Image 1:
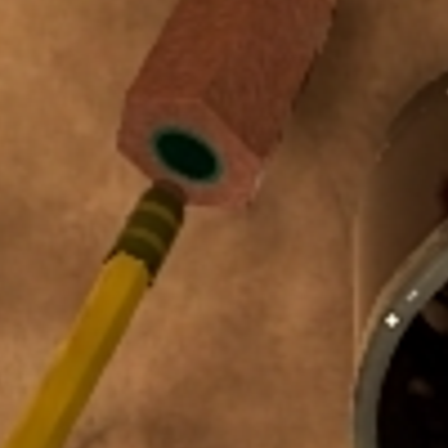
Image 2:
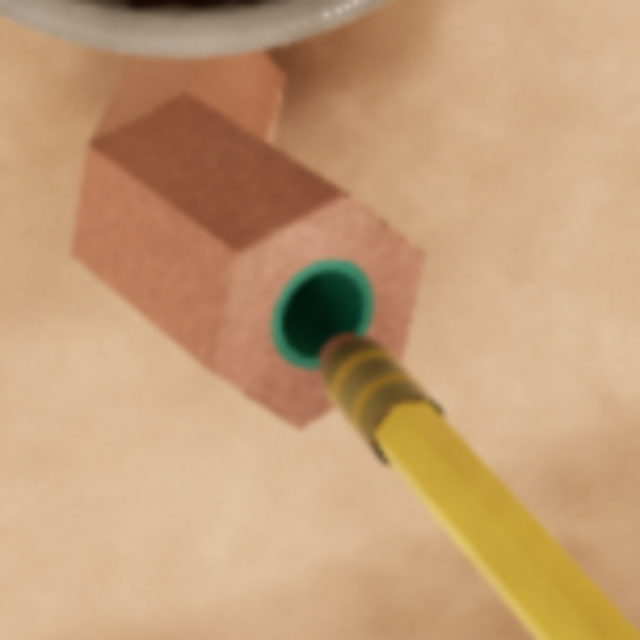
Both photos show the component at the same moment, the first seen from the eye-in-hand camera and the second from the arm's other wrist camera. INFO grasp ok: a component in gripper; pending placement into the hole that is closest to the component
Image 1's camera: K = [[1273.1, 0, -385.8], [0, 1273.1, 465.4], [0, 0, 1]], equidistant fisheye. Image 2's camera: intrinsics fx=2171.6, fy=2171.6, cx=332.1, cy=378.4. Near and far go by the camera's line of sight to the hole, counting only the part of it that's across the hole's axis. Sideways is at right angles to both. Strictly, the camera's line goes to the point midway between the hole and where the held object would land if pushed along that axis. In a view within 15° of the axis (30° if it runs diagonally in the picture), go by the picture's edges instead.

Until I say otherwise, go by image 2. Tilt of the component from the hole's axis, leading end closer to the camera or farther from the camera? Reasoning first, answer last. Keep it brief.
If it were straight, the component would be seen about 39° from end-on
It's seen about 34° from end-on
Its tail end leans 39 - 34 = 5° closer to the camera, so its leading end points farther from the camera
Answer: farther

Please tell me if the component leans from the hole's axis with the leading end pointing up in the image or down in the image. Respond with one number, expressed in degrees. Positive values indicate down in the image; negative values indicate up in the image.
-7

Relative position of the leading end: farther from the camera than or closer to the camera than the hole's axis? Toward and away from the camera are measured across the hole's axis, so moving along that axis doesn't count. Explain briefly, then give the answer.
Image 2: leading end at (342,356), hole at (323,314)
Image 1: leading end at (170,192), hole at (186,156)
Let g be the gap along the axis, d the offset away from image 2's camera, and s the offset downward in image 2
s ≈ 2.3 mm
In image 2 it looks 4.2 mm out along the axis: 0.61 g + 0.79 d - 0.01 s = 4.2
In image 1 it looks 0.4 mm across the axis (right is positive): -0.8 d - 0.6 s = 0.4
Solving: g = 9.8 mm, d = -2.2 mm
Answer: closer
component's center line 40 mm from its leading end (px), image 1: (68,383)
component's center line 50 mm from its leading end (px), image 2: (557,602)
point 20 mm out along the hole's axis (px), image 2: (421,385)
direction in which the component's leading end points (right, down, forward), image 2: [-0.36, -0.43, 0.83]
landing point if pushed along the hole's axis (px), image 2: (297,322)
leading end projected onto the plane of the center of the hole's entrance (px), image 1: (194,146)

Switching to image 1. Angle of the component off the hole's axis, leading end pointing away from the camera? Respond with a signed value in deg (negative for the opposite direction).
+9

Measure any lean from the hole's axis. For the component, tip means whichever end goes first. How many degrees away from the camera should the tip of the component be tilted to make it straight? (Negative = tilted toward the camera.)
-9°
